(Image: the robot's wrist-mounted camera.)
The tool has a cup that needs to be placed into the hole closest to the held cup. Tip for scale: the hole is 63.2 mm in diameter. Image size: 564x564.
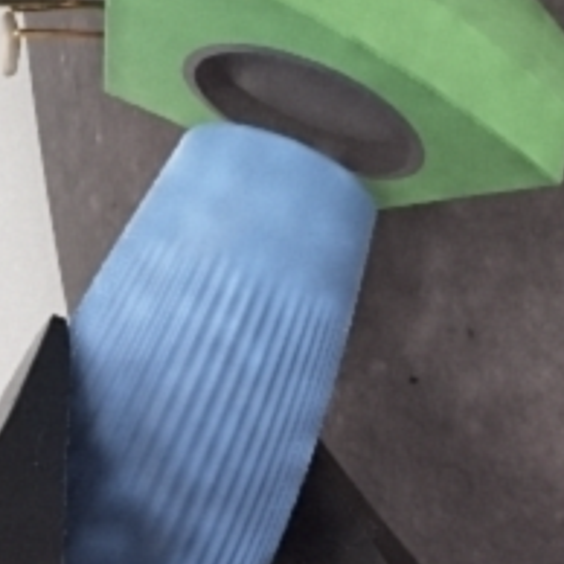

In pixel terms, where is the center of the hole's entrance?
(301, 119)

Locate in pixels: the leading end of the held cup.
(280, 174)

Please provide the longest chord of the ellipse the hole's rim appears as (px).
234 px

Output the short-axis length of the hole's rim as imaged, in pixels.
87 px

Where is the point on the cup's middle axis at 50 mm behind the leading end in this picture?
(210, 341)

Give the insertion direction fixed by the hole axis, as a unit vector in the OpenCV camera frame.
[0.40, -0.92, -0.05]

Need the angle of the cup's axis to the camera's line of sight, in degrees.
71°

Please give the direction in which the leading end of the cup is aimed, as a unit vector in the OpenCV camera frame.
[0.40, -0.92, 0.02]

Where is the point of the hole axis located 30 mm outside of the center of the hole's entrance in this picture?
(260, 216)

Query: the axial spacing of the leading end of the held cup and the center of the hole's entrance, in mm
15.3 mm

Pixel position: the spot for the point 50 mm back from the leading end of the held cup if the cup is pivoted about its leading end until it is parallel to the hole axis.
(209, 340)

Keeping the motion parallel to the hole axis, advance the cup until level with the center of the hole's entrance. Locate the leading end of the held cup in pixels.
(300, 128)

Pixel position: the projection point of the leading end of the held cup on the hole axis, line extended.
(280, 167)

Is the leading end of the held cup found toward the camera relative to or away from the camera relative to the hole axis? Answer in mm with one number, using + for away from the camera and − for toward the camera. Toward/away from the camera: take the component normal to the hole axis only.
6.8

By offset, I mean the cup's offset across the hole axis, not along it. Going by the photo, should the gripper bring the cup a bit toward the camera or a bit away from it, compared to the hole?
A bit toward the camera, 6.8 mm.

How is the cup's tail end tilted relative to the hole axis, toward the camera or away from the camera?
Toward

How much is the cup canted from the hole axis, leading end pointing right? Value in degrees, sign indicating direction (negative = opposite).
0

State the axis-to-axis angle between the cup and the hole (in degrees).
4°
